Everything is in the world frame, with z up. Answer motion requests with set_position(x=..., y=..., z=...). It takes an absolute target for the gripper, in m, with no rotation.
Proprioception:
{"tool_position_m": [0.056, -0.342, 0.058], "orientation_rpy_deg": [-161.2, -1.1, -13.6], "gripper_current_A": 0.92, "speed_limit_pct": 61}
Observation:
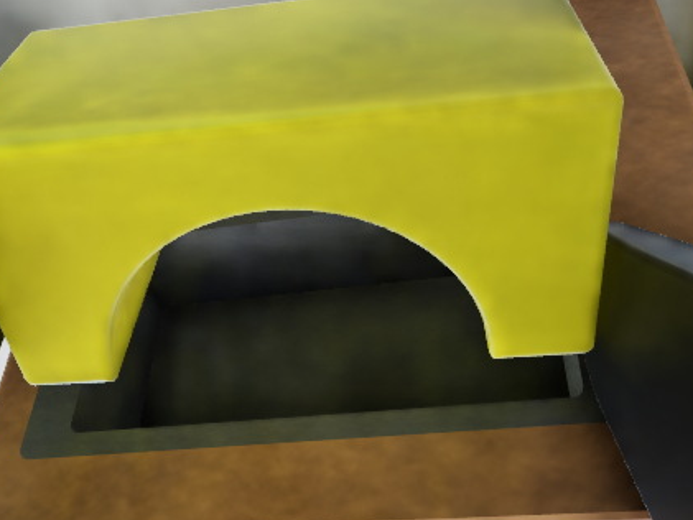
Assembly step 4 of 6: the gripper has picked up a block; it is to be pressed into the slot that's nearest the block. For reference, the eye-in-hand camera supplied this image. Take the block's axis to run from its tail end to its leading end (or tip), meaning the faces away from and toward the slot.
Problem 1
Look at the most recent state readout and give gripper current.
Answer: 0.92 A
